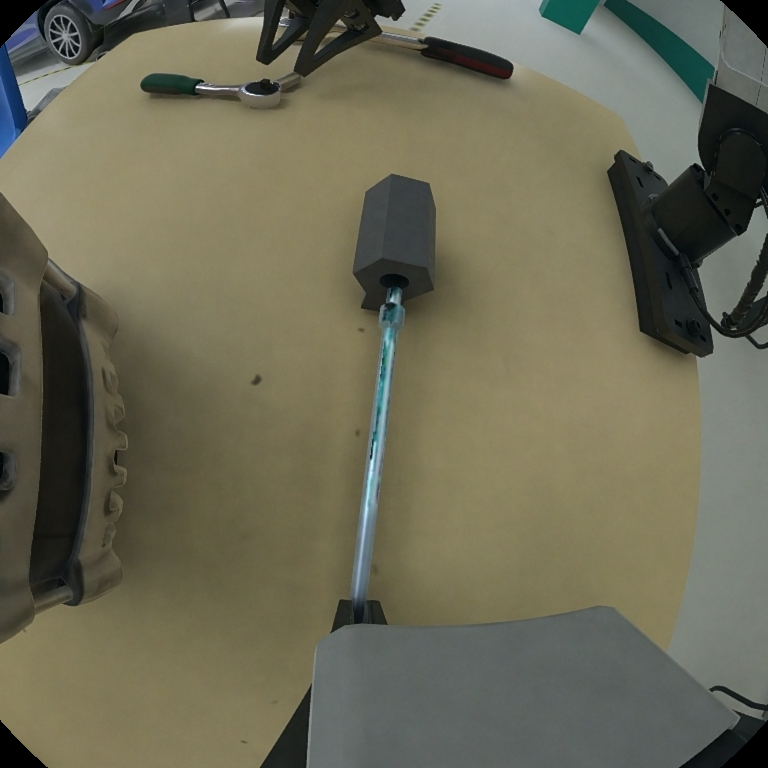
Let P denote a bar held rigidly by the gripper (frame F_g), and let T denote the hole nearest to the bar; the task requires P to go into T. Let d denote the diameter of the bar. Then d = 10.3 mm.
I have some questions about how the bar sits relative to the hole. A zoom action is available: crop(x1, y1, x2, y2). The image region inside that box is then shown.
crop(330, 270, 460, 400)
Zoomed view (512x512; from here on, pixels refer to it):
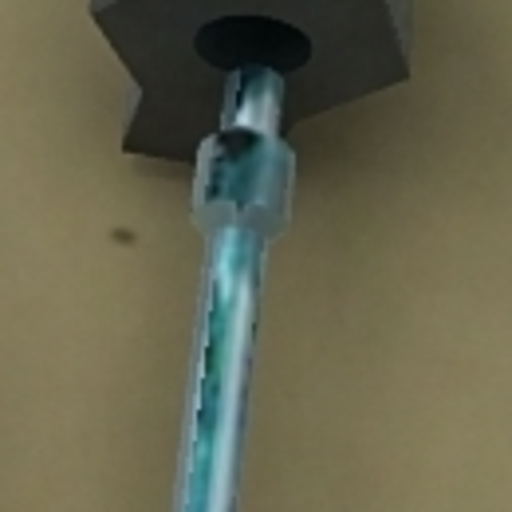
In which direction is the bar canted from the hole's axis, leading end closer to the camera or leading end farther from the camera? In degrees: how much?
0 degrees
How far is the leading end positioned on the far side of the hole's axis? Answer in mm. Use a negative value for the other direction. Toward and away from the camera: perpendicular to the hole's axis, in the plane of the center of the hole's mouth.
4.0
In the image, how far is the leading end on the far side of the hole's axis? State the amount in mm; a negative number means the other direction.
4.0
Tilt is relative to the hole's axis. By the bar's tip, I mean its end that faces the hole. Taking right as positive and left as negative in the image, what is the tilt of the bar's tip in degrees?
2°
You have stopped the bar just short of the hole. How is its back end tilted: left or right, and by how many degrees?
Left, 2°
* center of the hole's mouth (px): (252, 46)
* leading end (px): (256, 75)
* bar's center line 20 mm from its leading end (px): (237, 239)
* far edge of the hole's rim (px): (250, 76)
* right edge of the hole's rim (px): (312, 52)
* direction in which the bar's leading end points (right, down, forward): [0.11, -0.96, 0.26]
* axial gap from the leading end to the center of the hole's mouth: 1.2 mm
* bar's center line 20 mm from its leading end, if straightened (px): (242, 240)
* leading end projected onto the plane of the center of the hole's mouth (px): (257, 65)
